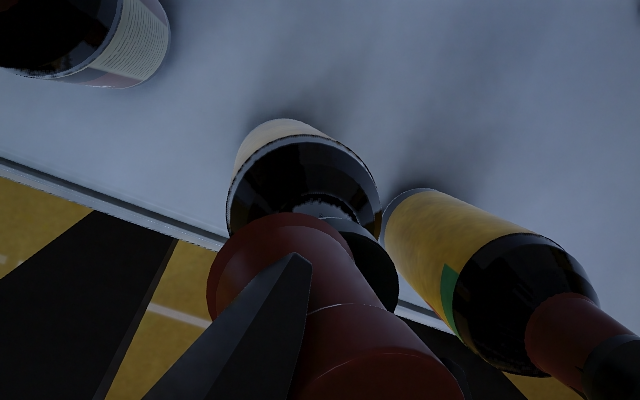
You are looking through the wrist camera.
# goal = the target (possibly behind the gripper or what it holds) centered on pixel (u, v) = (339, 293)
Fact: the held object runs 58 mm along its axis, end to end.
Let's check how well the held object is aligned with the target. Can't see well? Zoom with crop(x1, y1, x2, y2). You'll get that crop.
crop(120, 20, 500, 400)
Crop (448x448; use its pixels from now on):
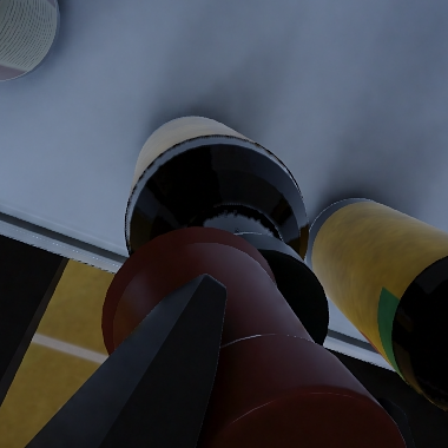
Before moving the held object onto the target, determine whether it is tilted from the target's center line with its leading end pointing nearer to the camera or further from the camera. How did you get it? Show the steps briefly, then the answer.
If it were straight, the held object would be seen about 21° from end-on
It's seen about 28° from end-on
Its rear end leans 28 - 21 = 7° further from the camera, so its leading end points nearer to the camera
=> Nearer
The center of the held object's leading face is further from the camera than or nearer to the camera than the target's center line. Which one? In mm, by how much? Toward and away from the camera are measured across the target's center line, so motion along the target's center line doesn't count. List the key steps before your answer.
Leading end at (194, 315), target at (258, 322)
Gap along the axis ≈ 7.1 mm
Pushed straight on, it lands at (191, 304)
Its miss has a component of 40.2 px nearer to the camera
Scale that way ≈ 4.19 px/mm
Offset = 40.2 / 4.19 = 9.6 mm
=> Nearer, 9.6 mm
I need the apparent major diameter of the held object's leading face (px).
184 px
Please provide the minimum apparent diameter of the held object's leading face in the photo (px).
164 px
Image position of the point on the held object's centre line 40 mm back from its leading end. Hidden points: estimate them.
(256, 423)
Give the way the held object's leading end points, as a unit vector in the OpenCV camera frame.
[-0.30, -0.25, 0.92]
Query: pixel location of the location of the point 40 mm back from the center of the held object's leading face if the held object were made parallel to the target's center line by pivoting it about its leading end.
(214, 413)
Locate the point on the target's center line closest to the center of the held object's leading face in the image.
(264, 334)
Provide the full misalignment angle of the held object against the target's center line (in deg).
10 deg
